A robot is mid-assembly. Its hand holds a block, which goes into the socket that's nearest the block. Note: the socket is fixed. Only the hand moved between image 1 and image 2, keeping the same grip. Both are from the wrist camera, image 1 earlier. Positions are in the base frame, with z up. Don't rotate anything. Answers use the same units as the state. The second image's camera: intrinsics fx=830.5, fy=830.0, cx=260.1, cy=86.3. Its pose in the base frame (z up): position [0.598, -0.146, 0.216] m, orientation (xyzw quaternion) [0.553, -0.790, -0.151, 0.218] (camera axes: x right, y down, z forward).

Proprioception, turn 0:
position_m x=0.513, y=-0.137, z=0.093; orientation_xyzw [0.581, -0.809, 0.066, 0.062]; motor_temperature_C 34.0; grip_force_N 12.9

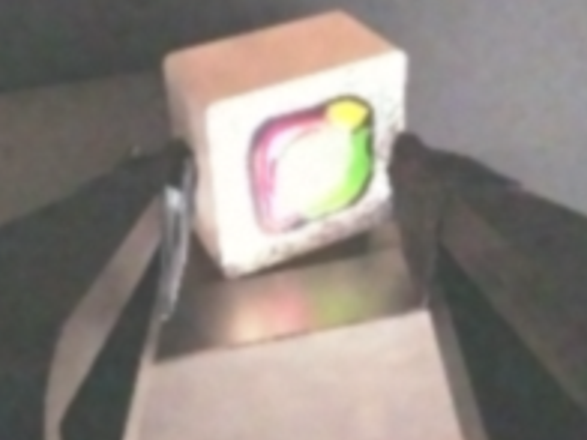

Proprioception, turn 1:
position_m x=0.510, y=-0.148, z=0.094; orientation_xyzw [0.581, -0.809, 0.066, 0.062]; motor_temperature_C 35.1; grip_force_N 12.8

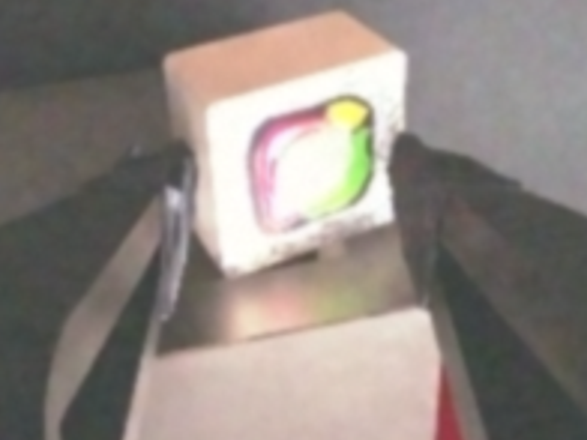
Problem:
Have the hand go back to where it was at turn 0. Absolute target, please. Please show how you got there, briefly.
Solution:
Now at x=0.510, y=-0.148, z=0.094
Move by x=0.003, y=0.011, z=-0.001
x: 0.510 + 0.003 = 0.513
y: -0.148 + 0.011 = -0.137
z: 0.094 - 0.001 = 0.093
Final answer: x=0.513, y=-0.137, z=0.093

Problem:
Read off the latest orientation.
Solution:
[0.581, -0.809, 0.066, 0.062]
